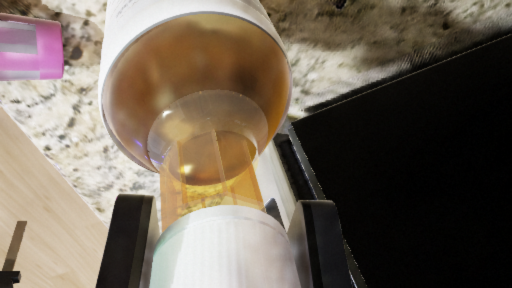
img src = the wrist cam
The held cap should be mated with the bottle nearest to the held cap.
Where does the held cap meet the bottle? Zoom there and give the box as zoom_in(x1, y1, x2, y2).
zoom_in(100, 98, 290, 288)
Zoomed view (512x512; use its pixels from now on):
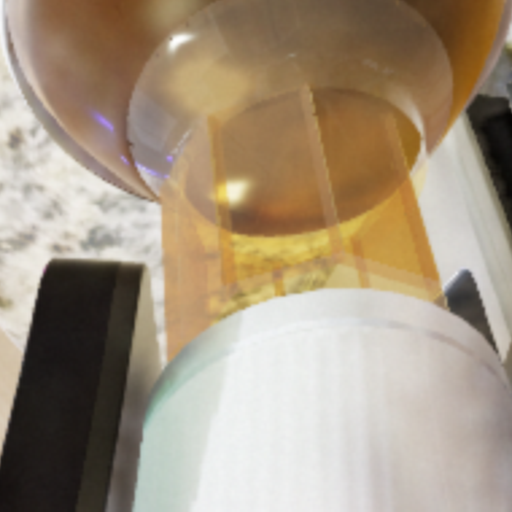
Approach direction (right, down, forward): [-0.21, -0.64, 0.73]
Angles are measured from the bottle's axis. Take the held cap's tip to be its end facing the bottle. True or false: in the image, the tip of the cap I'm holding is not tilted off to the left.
True
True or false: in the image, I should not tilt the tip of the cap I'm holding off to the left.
False
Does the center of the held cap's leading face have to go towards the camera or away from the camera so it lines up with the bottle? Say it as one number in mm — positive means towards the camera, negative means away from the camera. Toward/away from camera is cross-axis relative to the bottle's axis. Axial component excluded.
0
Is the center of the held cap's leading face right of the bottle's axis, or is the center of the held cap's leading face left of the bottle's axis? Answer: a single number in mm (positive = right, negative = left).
0
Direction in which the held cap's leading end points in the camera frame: [-0.14, -0.56, 0.82]
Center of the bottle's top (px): (318, 355)
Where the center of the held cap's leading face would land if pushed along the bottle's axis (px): (318, 354)
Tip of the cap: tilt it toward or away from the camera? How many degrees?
Toward, 7°
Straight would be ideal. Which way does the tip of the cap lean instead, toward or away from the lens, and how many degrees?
Away from the lens, 7°
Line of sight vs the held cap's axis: 50°
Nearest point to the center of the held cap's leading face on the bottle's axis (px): (331, 427)
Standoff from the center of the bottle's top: 7 mm
